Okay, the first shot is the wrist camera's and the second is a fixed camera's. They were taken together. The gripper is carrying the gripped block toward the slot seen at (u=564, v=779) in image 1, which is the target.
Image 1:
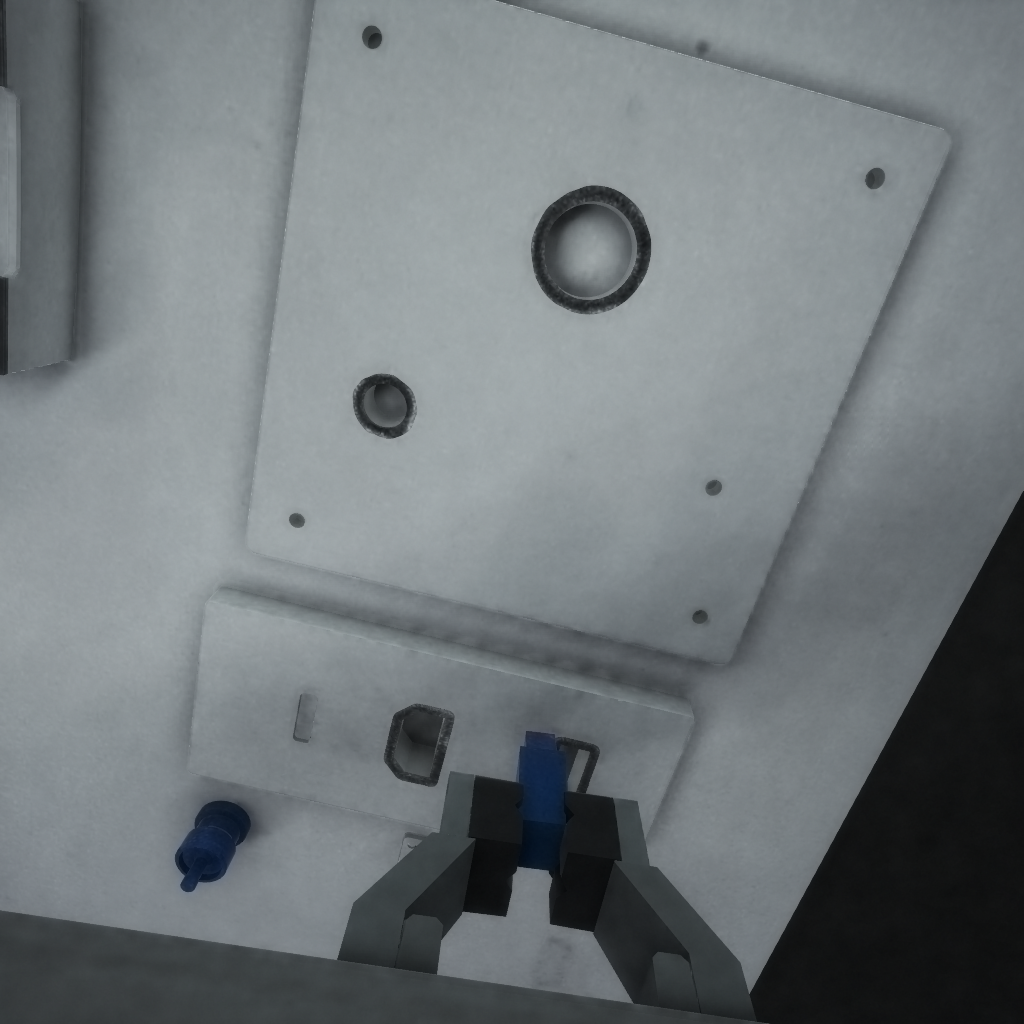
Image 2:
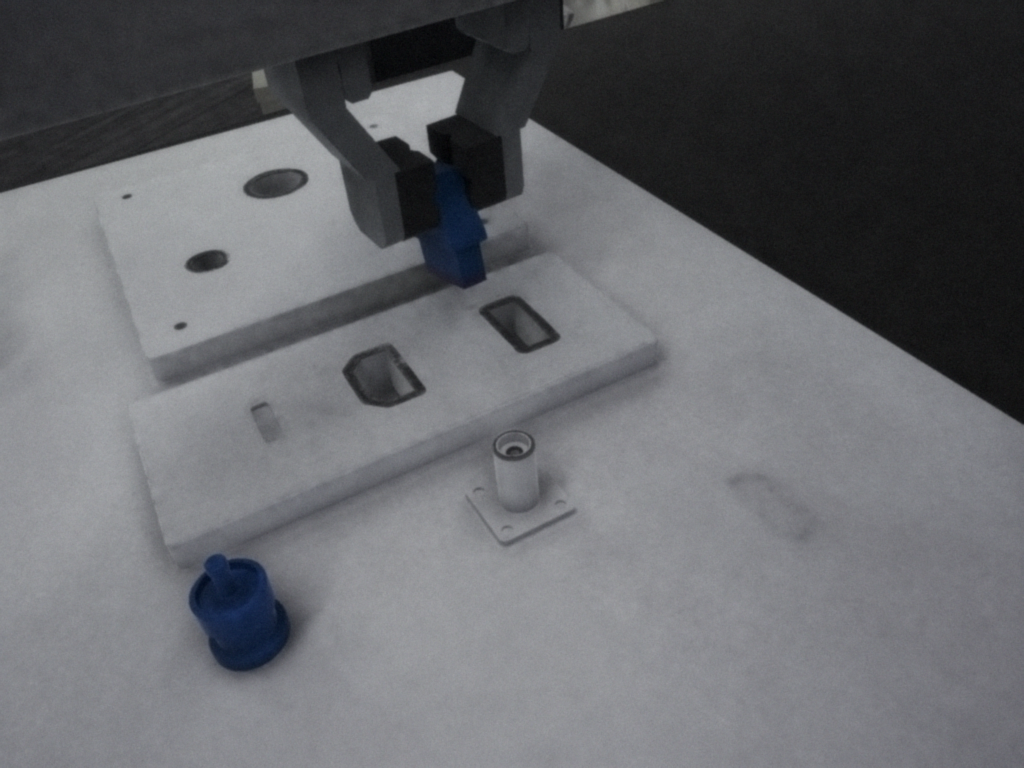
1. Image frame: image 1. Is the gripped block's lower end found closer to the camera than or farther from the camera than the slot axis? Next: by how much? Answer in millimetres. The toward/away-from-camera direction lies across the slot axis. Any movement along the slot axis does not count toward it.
13.4 mm closer
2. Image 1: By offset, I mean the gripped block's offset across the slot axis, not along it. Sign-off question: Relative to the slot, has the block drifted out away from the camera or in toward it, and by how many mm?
In toward the camera, 13.4 mm
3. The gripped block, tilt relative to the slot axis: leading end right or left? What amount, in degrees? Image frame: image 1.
2° left
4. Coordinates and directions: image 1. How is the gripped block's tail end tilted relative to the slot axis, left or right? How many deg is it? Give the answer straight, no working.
2° right
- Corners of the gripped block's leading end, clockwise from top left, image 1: (525, 730), (555, 733), (544, 807), (515, 804)
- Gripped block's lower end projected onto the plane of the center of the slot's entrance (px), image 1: (535, 734)
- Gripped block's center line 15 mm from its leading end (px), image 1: (537, 809)
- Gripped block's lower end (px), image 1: (535, 769)
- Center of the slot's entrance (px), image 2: (518, 323)
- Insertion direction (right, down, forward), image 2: [0.08, 0.77, 0.64]
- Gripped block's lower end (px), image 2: (456, 276)
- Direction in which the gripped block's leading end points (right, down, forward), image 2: [0.18, 0.85, 0.50]
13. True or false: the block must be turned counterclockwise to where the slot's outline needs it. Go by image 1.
False
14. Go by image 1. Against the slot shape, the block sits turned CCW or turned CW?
CCW
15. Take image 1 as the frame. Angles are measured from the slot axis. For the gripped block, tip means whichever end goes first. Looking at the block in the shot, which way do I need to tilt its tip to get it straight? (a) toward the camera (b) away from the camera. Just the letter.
a
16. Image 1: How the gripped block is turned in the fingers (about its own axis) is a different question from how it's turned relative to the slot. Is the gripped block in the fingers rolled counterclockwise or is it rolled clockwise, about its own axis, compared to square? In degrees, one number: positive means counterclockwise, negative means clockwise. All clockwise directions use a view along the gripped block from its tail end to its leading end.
+2
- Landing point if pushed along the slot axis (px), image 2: (462, 316)
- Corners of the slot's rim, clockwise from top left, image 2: (487, 310), (512, 300), (552, 336), (524, 347)
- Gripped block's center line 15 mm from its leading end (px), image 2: (442, 218)
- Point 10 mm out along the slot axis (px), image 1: (566, 810)
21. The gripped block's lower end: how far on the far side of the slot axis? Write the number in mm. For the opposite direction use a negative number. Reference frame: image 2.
+5.9
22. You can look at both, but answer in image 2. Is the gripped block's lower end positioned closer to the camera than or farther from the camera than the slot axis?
Farther
